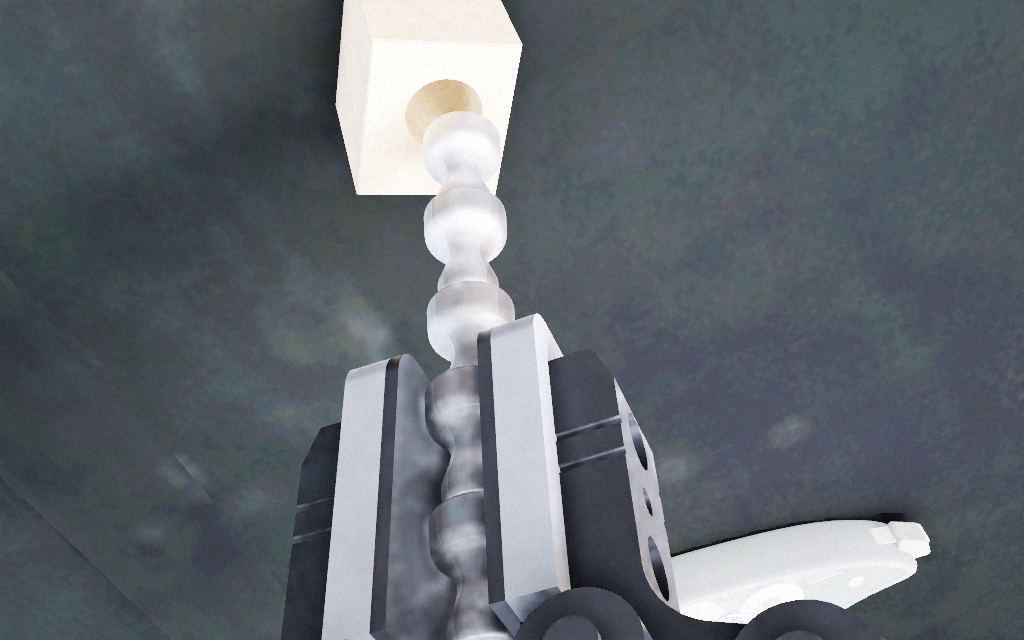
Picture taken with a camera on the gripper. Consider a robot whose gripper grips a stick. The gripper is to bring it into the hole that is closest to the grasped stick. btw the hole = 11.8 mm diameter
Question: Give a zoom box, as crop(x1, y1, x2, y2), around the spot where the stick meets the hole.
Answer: crop(280, 0, 600, 320)
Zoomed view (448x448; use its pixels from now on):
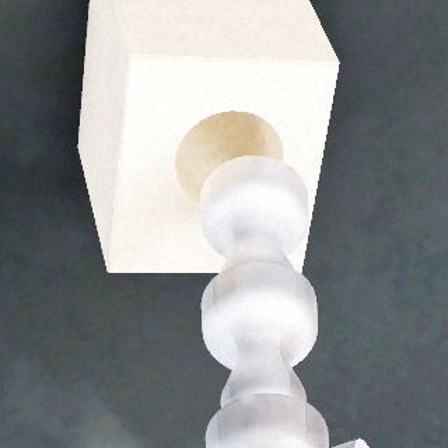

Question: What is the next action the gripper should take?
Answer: Tilt the stick's back end 11° right and 4° closer to the camera, pivoting on its leading end. Move the stick 1.1 mm left and 1.3 mm farther from the camera. Then guide it straight in.
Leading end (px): [254, 196]
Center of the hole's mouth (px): [229, 160]
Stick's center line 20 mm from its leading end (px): [260, 332]
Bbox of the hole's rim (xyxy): [175, 110, 283, 207]
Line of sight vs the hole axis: 33°
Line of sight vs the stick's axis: 39°
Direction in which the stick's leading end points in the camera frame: [-0.06, -0.73, 0.68]
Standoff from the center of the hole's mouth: 9.9 mm
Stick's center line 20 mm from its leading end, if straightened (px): [296, 310]
